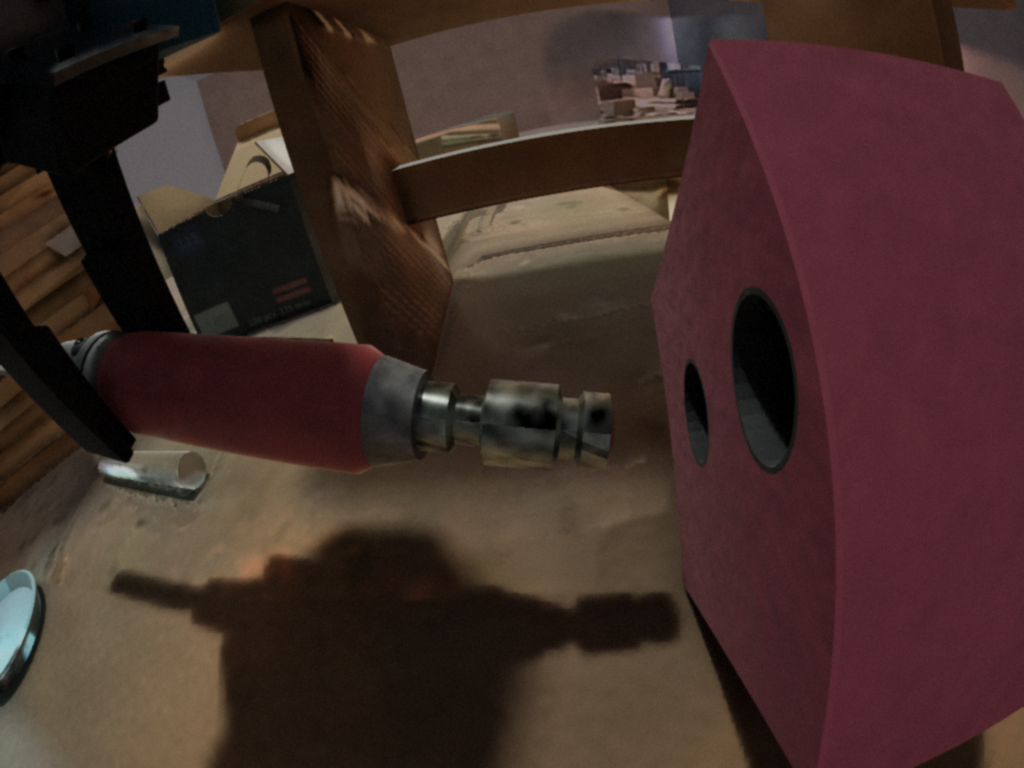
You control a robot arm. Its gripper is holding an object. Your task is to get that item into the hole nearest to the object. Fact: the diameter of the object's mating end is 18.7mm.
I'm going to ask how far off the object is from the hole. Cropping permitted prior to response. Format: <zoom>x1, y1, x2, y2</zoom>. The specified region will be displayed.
<zoom>320, 80, 840, 600</zoom>
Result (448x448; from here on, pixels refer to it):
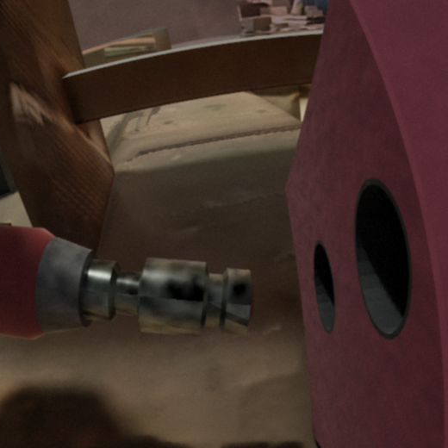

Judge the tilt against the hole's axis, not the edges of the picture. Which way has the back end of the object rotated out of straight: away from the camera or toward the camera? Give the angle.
Toward the camera, 6.7°

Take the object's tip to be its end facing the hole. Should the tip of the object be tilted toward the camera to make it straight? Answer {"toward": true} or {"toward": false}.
{"toward": true}

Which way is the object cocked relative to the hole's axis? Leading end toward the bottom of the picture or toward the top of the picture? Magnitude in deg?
down, 10.9°

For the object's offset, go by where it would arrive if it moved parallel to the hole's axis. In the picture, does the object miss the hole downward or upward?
It misses downward in the picture.
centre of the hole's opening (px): (323, 286)
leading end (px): (250, 303)
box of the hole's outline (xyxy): [314, 243, 334, 330]
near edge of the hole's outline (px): (333, 285)
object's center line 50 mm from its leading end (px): (38, 283)
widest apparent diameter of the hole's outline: 88 px
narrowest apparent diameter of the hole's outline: 18 px
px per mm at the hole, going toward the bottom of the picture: 4.4
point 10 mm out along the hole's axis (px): (280, 292)
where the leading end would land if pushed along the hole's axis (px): (324, 294)
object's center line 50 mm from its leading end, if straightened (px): (48, 322)
